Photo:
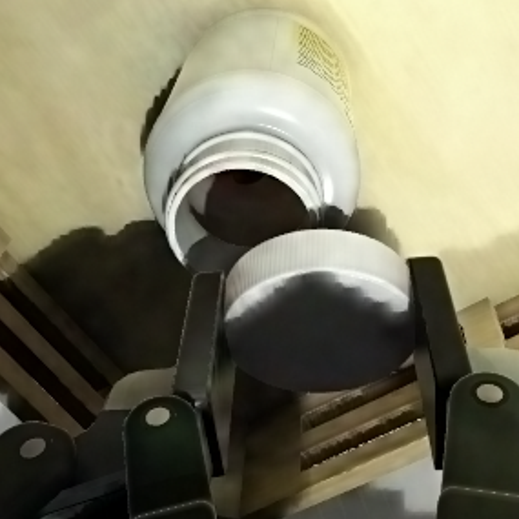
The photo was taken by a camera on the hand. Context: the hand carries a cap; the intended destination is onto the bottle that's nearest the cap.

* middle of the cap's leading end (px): (319, 296)
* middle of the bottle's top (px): (242, 231)
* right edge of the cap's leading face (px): (413, 299)
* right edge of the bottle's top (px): (319, 237)
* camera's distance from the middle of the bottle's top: 17.6 cm
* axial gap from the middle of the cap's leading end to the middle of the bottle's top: 16.4 mm
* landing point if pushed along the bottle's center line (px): (318, 255)
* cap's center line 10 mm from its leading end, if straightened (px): (319, 324)

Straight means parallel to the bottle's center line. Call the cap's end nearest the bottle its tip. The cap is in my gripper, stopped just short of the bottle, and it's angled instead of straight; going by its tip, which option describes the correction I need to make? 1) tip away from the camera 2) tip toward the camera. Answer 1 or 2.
1

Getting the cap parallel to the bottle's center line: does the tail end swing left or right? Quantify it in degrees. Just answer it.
3 degrees left

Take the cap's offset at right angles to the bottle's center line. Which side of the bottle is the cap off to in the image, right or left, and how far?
Right, 17.8 mm

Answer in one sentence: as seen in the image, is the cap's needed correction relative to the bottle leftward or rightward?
Its needed correction is leftward.

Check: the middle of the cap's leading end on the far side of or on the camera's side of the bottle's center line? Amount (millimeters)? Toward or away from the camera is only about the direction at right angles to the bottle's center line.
5.0 mm to the far side

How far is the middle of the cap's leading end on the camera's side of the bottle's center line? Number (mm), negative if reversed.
-5.0
